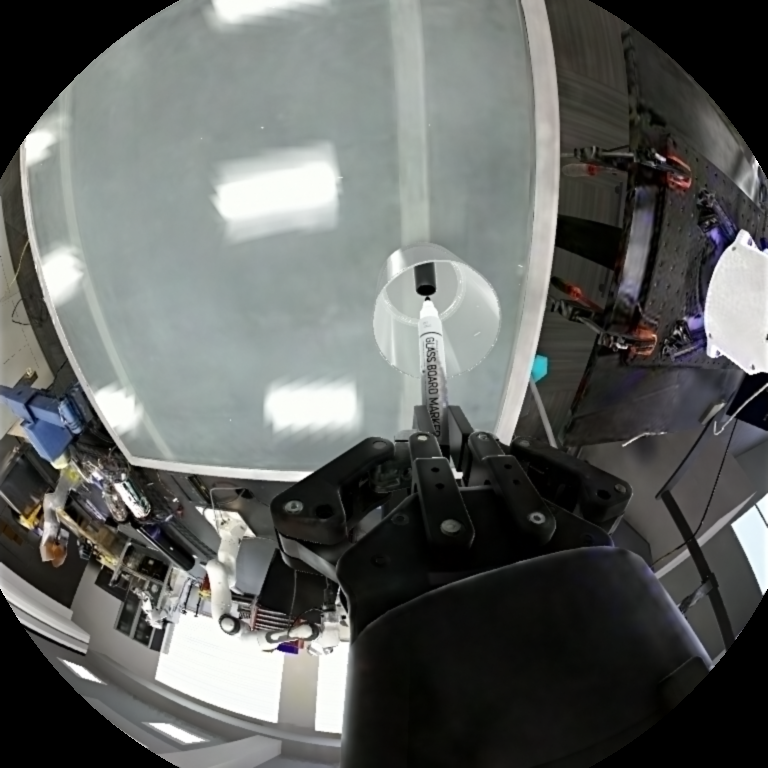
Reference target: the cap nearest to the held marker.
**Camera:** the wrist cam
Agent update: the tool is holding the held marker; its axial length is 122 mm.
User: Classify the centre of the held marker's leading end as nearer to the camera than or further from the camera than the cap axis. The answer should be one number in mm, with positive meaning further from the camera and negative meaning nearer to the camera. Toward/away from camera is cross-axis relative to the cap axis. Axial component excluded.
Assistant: -1.6

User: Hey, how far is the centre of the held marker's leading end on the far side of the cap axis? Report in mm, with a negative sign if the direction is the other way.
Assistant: -1.6

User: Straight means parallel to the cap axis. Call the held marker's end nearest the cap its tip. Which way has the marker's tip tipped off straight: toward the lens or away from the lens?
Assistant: Away from the lens, by 6.0°.

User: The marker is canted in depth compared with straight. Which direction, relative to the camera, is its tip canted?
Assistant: Away from the camera

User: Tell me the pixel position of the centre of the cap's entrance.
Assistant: (426, 290)

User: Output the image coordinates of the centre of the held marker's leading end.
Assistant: (427, 296)

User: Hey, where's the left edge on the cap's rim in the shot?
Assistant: (417, 290)

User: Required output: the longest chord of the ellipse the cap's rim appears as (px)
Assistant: 18 px

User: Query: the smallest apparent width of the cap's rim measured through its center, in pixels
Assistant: 11 px

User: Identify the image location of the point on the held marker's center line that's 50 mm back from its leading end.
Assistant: (432, 355)

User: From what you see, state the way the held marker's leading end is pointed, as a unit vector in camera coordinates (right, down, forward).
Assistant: [0.02, -0.90, 0.43]

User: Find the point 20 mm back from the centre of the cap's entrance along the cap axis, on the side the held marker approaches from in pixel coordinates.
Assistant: (427, 312)

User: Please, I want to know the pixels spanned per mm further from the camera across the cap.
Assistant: 0.8

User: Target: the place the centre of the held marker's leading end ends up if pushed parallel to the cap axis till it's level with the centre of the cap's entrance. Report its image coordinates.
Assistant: (426, 288)

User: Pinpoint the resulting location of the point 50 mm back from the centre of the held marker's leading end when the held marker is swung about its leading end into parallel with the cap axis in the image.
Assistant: (431, 359)
